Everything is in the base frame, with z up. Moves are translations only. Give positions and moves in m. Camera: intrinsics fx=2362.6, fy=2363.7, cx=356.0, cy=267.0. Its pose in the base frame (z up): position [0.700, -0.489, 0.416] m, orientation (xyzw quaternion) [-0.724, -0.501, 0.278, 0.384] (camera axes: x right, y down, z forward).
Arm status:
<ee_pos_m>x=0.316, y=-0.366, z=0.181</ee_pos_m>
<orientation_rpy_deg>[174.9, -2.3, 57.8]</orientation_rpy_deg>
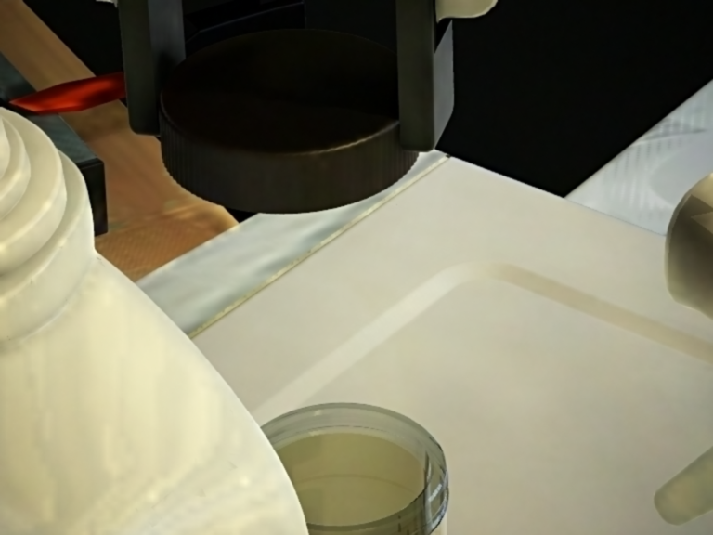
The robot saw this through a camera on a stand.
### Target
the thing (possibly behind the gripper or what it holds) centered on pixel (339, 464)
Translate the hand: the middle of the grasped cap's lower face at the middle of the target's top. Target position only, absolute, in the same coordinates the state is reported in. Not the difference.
x=0.327, y=-0.362, z=0.108
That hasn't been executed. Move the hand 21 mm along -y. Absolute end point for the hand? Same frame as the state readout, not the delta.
x=0.316, y=-0.387, z=0.181
